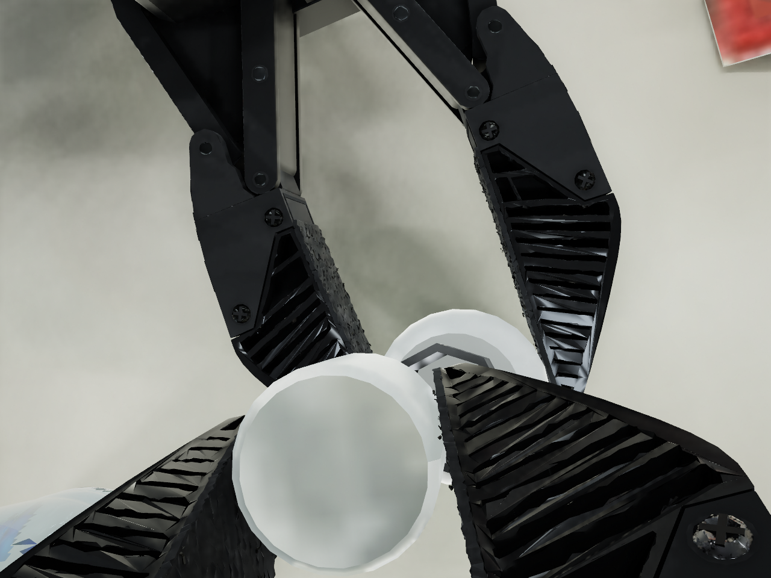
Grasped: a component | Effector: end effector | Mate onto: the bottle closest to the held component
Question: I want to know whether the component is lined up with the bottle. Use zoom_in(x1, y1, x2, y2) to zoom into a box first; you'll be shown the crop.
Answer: zoom_in(160, 198, 540, 578)
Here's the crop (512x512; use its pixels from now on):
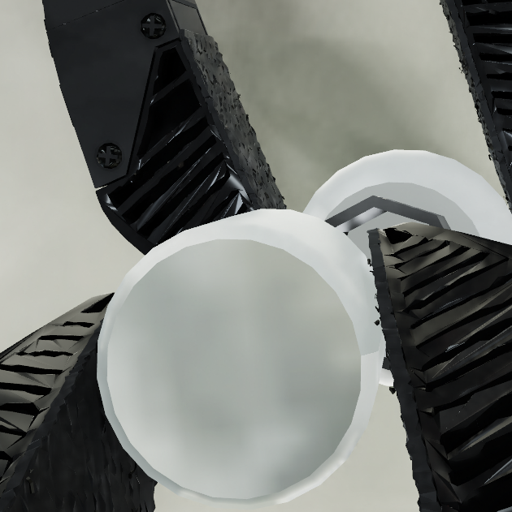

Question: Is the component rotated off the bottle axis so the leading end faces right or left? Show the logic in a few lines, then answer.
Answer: Leading end at (273, 322)
20 mm back along its center line: (244, 354)
If it were straight, that would be at (232, 341)
The difference has a component of 11.5 px right
At about 9.8 px/mm, that's 11.5 / 9.8 = 1.2 mm
Its rear end leans asin(1.2 / 20) = 3° that way, so its leading end points left
Answer: left

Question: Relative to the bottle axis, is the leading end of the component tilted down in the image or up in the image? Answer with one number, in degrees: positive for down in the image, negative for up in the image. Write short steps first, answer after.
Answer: Leading end at (273, 322)
20 mm back along its center line: (244, 354)
If it were straight, that would be at (232, 341)
The difference has a component of 13.2 px down in the image
At about 10.23 px/mm, that's 13.2 / 10.23 = 1.3 mm
Its rear end leans asin(1.3 / 20) = 4° that way, so its leading end points up in the image
Answer: -4

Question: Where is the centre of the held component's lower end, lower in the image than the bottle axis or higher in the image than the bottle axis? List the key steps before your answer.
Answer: Leading end at (273, 322), bottle at (380, 281)
Gap along the axis ≈ 8.9 mm
Pushed straight on, it lands at (288, 315)
Its miss has a component of 35.1 px down in the image
Scale that way ≈ 7.97 px/mm
Offset = 35.1 / 7.97 = 4.4 mm
Answer: lower

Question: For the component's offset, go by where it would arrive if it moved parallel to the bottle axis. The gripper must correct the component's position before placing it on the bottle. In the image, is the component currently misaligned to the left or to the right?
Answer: To the left

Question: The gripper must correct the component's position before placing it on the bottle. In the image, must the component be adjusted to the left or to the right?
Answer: To the right
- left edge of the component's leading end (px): (162, 321)
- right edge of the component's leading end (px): (388, 323)
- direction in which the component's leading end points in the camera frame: [0.12, 0.04, 0.99]
